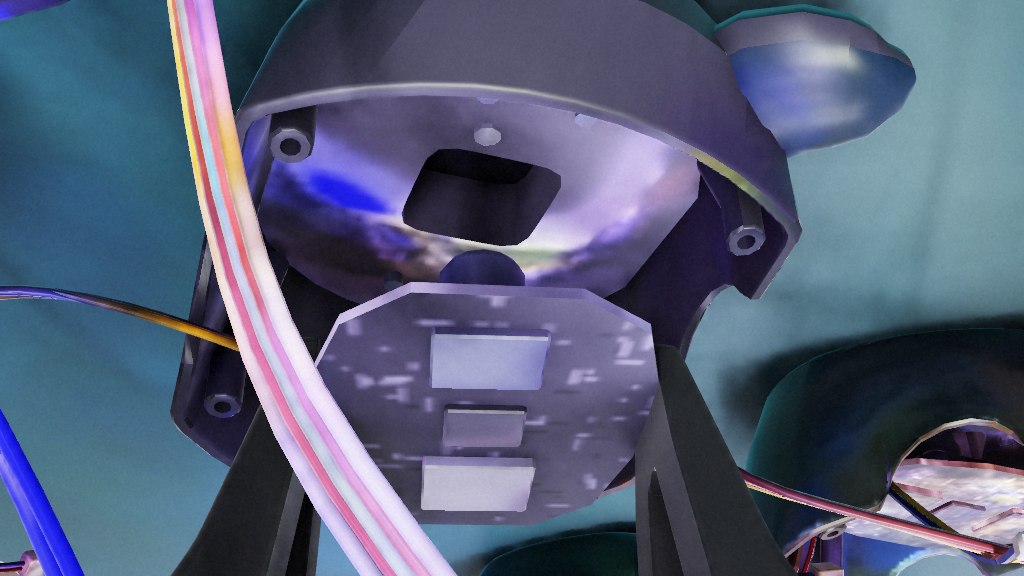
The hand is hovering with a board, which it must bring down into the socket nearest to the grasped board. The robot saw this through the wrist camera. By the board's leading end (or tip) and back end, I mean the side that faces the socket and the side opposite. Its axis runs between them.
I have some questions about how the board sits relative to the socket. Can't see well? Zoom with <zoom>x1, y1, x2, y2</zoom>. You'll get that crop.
<zoom>210, 56, 730, 576</zoom>
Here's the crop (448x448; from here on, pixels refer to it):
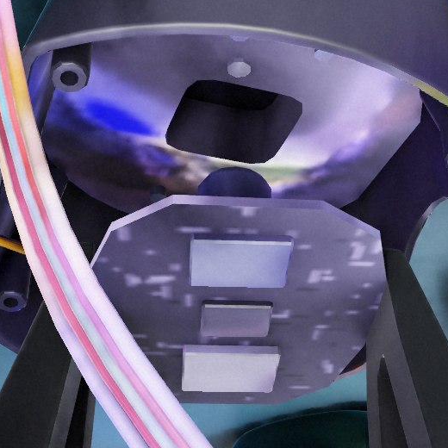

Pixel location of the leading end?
(234, 184)

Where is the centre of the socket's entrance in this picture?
(232, 124)

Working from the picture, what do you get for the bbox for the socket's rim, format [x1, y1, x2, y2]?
[158, 74, 311, 167]

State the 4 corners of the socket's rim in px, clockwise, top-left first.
(192, 74), (311, 100), (268, 167), (158, 146)

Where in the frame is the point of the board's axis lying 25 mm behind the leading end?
(234, 324)

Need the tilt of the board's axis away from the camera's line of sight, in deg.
55.9 deg

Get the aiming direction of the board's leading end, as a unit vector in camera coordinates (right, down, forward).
[-0.02, -0.84, 0.55]

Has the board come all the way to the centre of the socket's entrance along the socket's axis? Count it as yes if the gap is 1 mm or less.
no

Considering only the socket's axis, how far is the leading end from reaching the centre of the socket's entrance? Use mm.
16.0 mm

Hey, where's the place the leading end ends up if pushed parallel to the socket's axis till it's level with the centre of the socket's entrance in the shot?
(233, 106)

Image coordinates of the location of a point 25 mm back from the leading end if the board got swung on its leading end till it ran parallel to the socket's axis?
(235, 324)

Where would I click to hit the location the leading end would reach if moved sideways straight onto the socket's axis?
(233, 200)

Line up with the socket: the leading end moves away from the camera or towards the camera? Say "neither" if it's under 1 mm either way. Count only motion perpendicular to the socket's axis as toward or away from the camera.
away
